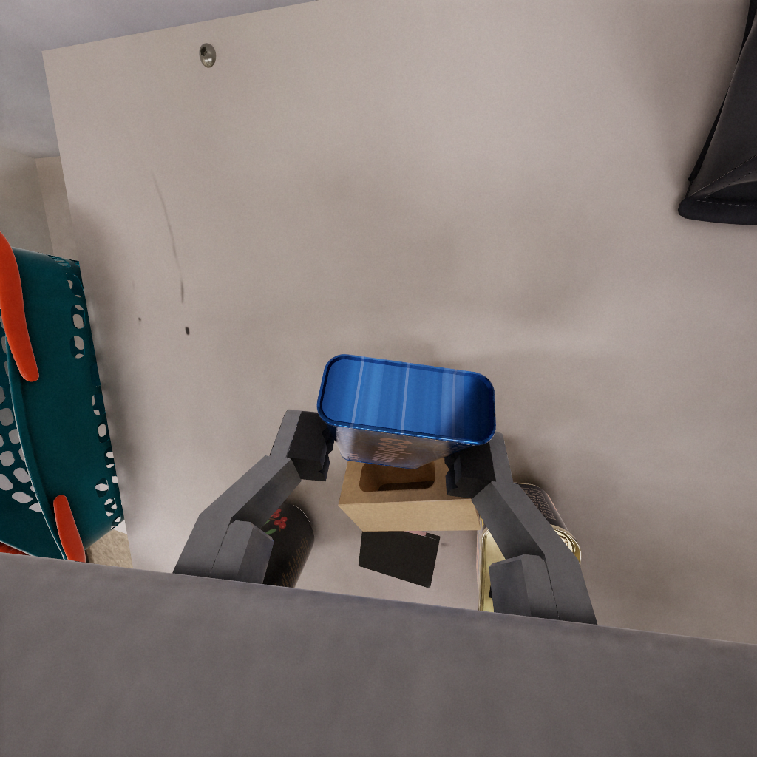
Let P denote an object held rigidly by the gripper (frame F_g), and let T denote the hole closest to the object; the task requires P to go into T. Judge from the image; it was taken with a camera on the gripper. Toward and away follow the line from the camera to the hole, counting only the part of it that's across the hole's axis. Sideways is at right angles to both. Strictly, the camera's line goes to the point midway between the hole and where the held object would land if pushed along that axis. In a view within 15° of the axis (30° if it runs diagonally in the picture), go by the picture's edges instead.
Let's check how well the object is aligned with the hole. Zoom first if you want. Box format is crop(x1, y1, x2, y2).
crop(230, 270, 530, 570)
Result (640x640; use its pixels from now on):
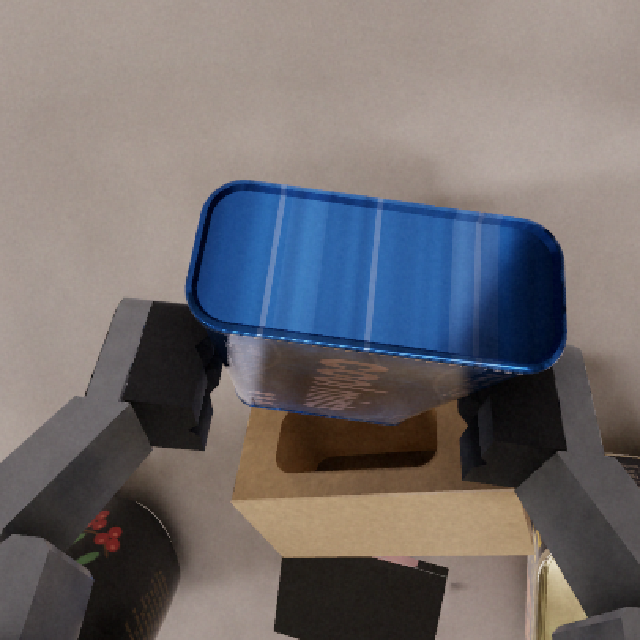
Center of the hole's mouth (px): (354, 434)
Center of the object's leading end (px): (325, 377)
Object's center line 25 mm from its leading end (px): (335, 358)
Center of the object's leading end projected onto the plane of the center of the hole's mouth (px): (353, 427)
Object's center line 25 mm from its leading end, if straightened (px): (285, 307)
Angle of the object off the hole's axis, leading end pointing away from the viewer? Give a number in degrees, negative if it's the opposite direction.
34.8
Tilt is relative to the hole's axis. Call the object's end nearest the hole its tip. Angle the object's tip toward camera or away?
toward
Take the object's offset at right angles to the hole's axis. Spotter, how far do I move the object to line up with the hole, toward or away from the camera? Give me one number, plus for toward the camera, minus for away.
+1.8 mm
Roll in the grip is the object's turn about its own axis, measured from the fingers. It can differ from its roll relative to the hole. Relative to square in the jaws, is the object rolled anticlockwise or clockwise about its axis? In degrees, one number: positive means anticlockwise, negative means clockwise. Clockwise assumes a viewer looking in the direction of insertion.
-1.0
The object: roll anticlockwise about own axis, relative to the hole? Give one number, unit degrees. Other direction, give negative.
-4.4
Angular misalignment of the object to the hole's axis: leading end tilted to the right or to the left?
Left
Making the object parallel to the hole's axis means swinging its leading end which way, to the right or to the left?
Right
